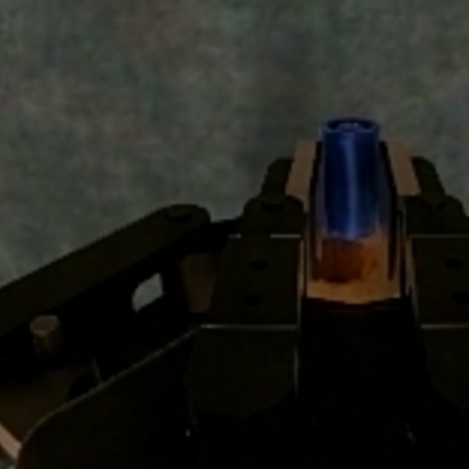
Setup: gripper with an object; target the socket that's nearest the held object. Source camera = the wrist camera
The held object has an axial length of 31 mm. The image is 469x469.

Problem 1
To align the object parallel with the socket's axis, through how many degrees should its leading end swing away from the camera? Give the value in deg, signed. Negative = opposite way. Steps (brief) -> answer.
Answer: Leading end at (350, 228)
30 mm back along its center line: (350, 128)
If it were straight, that would be at (357, 140)
The difference has a component of 14.3 px further from the camera
At about 1.95 px/mm, that's 14.3 / 1.95 = 7.3 mm
Its tail end leans asin(7.3 / 30) = 14° that way, so its leading end points nearer to the camera
Answer: 14
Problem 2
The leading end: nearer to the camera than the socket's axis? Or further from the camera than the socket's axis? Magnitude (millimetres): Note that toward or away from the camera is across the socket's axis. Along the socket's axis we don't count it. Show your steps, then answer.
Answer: Leading end at (350, 228), socket at (337, 259)
Gap along the axis ≈ 15.1 mm
Pushed straight in, it lands at (347, 266)
Its miss has a component of 5.9 px nearer to the camera
Scale that way ≈ 2.24 px/mm
Offset = 5.9 / 2.24 = 2.6 mm
Answer: nearer, 2.6 mm
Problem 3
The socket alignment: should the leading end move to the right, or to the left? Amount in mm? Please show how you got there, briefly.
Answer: Leading end at (350, 228), socket at (337, 259)
Gap along the axis ≈ 15.1 mm
Pushed straight in, it lands at (347, 266)
Its miss has a component of 10.9 px to the right
Scale that way ≈ 3.3 px/mm
Offset = 10.9 / 3.3 = 3.3 mm
Answer: left, 3.3 mm
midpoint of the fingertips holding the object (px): (351, 184)
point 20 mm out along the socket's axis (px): (340, 208)
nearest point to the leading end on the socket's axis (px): (339, 222)
